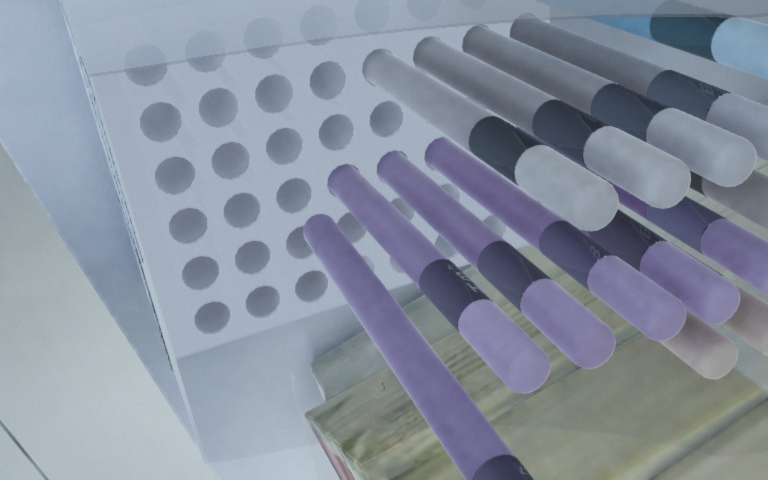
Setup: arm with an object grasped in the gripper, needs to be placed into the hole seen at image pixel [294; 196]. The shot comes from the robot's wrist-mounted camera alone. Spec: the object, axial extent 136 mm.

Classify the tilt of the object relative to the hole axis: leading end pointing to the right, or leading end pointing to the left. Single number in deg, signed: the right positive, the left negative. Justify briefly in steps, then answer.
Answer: Leading end at (317, 227)
50 mm back along its center line: (388, 325)
If it were straight, that would be at (394, 324)
The difference has a component of 6.1 px to the left
At about 4.67 px/mm, that's 6.1 / 4.67 = 1.3 mm
Its tail end leans asin(1.3 / 50) = 1° that way, so its leading end points to the right
Final answer: 1

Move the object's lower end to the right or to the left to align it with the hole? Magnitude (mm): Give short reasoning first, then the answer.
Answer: Leading end at (317, 227), hole at (294, 196)
Gap along the axis ≈ 8.7 mm
Pushed straight in, it lands at (307, 214)
Its miss has a component of 12.0 px to the right
Scale that way ≈ 3.79 px/mm
Offset = 12.0 / 3.79 = 3.2 mm
Final answer: 3.2 mm left

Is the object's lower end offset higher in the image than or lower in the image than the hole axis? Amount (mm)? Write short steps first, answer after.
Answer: Leading end at (317, 227), hole at (294, 196)
Gap along the axis ≈ 8.7 mm
Pushed straight in, it lands at (307, 214)
Its miss has a component of 20.0 px toward the bottom of the picture
Scale that way ≈ 3.58 px/mm
Offset = 20.0 / 3.58 = 5.6 mm
Final answer: 5.6 mm lower

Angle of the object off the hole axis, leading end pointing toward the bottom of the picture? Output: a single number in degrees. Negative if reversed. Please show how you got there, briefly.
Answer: Leading end at (317, 227)
50 mm back along its center line: (388, 325)
If it were straight, that would be at (394, 324)
The difference has a component of 0.0 px toward the bottom of the picture
At about 4.24 px/mm, that's 0.0 / 4.24 = 0.0 mm
Its tail end leans asin(0.0 / 50) = 0° that way
Final answer: 0

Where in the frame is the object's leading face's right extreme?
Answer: (334, 225)

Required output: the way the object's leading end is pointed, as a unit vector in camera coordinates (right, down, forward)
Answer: [-0.35, -0.41, 0.84]
